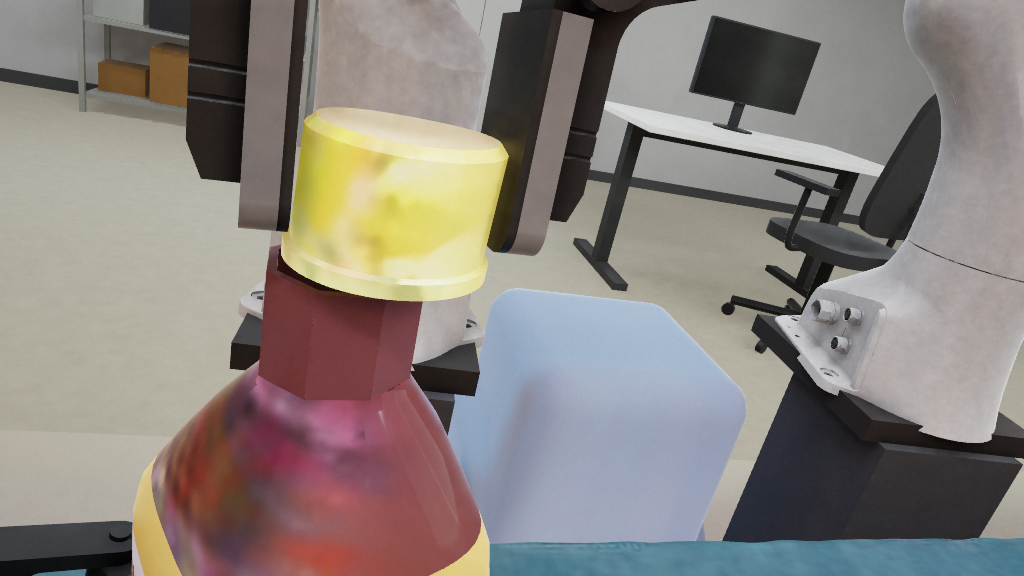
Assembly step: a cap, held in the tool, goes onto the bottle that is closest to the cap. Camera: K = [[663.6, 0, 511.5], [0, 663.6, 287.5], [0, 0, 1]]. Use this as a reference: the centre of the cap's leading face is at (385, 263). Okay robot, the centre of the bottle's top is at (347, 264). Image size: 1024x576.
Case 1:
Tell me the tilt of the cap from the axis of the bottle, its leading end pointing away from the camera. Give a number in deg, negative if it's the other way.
-1

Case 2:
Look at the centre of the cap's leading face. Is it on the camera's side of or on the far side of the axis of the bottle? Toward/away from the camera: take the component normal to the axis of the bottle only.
Camera's side

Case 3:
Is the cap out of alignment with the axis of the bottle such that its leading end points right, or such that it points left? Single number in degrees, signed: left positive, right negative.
0

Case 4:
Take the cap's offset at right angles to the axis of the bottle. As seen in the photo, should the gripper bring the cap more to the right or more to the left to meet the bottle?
It should bring it more to the left.

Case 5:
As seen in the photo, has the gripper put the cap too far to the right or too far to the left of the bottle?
It has put it too far to the right.
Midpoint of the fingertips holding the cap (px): (394, 190)
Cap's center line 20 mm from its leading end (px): (405, 144)
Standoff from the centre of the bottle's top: 3.3 mm
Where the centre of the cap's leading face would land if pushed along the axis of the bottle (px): (383, 281)
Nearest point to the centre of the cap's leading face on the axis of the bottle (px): (349, 247)
